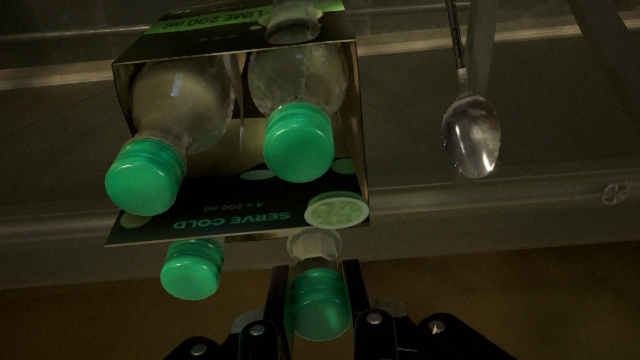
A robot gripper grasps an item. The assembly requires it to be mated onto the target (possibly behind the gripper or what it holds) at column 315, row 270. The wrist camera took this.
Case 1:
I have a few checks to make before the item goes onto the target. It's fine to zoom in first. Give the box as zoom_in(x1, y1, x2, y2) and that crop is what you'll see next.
zoom_in(260, 220, 390, 350)
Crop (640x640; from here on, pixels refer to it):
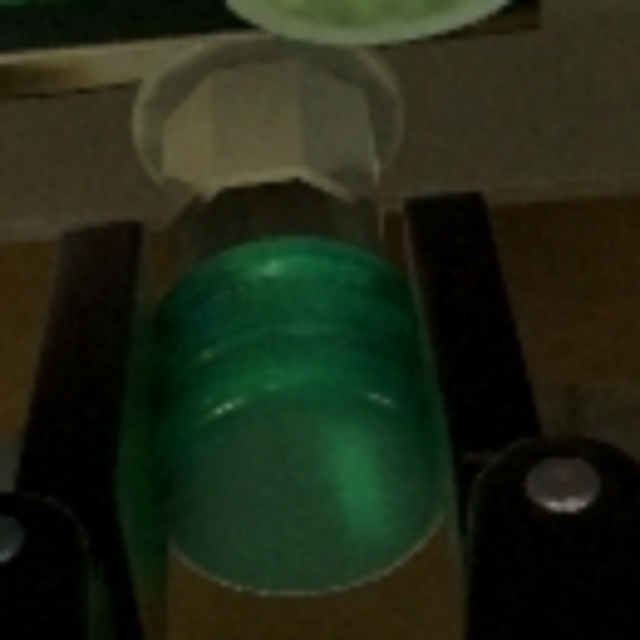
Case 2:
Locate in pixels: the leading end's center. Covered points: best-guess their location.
(289, 344)
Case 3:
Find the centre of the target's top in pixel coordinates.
(274, 247)
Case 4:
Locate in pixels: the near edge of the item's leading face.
(284, 232)
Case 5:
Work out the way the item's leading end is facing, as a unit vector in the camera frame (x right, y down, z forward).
[-0.05, -0.50, 0.87]
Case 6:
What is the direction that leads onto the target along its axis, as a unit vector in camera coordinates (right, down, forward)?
[-0.04, -0.58, 0.81]
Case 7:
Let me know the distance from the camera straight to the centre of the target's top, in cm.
19.2 cm
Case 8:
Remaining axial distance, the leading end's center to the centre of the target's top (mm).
8.2 mm
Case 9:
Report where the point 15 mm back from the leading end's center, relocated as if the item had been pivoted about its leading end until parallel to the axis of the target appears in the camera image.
(297, 490)
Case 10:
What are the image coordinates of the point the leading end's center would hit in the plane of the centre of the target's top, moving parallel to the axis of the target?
(285, 273)
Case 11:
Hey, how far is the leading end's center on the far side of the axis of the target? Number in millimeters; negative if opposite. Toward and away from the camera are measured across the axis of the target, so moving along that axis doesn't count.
3.4
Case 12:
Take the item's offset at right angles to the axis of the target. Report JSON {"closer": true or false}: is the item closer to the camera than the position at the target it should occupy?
{"closer": false}
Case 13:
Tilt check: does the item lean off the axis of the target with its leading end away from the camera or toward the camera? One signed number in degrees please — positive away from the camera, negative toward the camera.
6
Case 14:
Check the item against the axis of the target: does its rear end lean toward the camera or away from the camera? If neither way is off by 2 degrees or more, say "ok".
Toward
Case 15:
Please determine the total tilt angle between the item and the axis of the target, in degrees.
6 degrees
